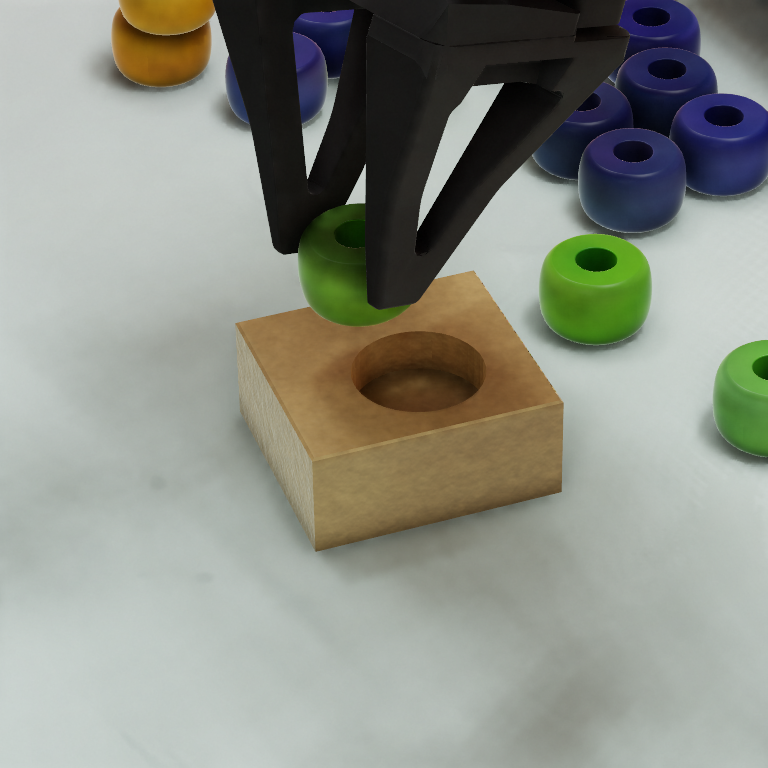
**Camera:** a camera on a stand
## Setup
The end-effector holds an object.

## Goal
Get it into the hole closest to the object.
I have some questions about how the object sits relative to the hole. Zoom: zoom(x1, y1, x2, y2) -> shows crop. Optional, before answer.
zoom(200, 120, 650, 570)
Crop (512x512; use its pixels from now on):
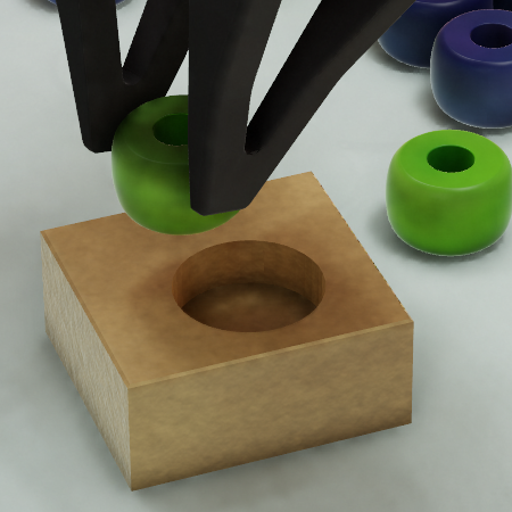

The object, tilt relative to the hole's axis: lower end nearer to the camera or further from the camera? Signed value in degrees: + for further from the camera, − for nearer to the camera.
4

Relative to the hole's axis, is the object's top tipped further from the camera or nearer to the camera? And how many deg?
nearer, 4°

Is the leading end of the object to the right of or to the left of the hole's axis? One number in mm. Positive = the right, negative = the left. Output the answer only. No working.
-13

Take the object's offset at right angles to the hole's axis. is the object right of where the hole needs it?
no

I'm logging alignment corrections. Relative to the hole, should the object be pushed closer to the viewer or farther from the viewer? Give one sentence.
It should be pushed closer to the viewer.

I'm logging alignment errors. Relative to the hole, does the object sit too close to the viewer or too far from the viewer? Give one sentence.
It sits too far from the viewer.

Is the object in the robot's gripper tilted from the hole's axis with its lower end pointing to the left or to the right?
right

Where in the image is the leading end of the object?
[184, 200]

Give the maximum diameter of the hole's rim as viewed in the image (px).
153 px

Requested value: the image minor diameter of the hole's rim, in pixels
91 px

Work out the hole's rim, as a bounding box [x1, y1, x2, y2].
[172, 240, 325, 332]

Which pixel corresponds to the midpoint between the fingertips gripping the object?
[164, 178]

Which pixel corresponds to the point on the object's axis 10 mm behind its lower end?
[181, 161]

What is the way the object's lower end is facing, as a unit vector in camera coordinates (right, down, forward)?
[0.06, 0.76, 0.65]

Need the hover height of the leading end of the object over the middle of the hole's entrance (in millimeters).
17 mm

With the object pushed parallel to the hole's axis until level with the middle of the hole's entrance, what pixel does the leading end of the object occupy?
[186, 266]

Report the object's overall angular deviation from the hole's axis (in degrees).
4°
